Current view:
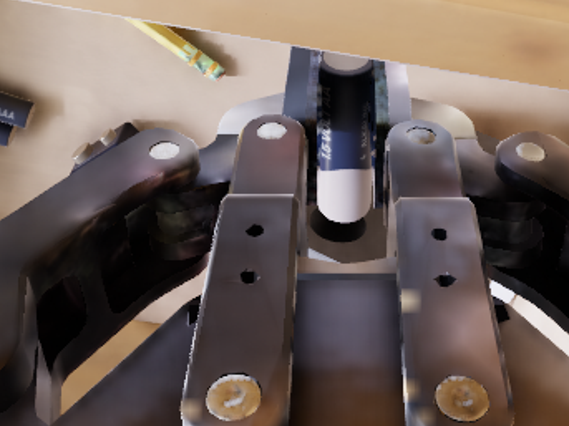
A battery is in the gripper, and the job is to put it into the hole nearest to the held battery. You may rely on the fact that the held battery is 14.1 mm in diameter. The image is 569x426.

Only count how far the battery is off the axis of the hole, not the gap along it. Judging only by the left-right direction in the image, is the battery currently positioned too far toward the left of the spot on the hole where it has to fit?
No
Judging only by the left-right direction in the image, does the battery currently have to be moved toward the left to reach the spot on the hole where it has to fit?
Yes
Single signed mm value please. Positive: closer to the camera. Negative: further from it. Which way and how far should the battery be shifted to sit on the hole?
-6.1
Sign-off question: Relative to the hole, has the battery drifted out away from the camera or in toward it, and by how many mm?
In toward the camera, 6.1 mm
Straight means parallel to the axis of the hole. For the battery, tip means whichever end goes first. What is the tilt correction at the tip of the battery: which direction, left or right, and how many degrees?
Left, 6.7°
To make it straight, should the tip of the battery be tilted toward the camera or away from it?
The tip should be tilted 10.0° toward the camera.
